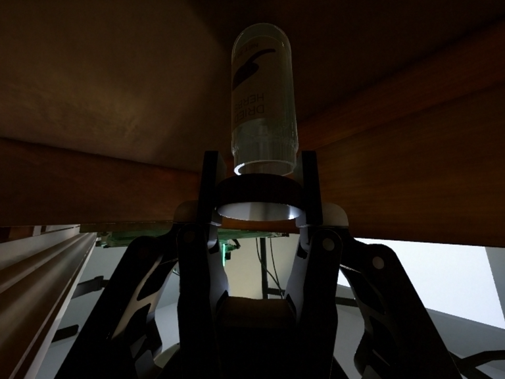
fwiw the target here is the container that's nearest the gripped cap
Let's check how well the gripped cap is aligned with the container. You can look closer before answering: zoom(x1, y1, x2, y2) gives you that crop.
zoom(170, 90, 330, 250)
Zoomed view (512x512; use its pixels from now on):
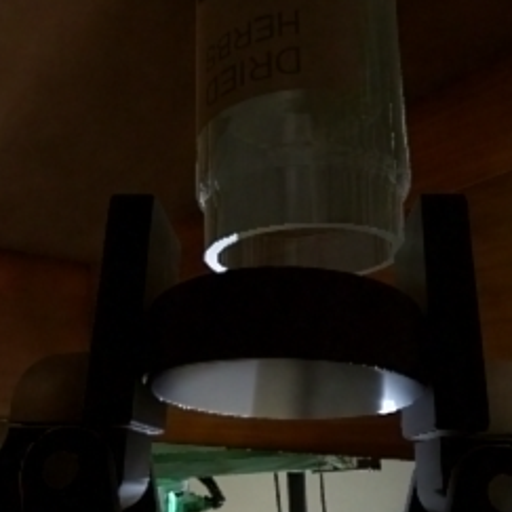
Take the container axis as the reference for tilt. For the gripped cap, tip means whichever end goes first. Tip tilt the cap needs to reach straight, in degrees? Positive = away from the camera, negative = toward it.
-11°
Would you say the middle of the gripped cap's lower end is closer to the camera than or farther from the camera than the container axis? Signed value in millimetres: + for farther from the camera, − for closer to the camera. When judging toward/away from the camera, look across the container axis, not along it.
-12.3
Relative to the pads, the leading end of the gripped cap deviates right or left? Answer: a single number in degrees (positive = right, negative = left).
0
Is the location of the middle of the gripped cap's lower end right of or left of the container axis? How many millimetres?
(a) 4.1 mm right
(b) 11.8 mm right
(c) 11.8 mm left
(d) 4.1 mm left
d
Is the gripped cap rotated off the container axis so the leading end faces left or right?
Right
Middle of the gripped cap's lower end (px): (284, 324)
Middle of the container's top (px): (304, 259)
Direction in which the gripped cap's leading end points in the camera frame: [0.03, -0.93, 0.36]
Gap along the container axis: 14.8 mm
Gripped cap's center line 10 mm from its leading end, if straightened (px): (286, 384)
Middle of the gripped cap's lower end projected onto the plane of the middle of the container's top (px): (281, 239)
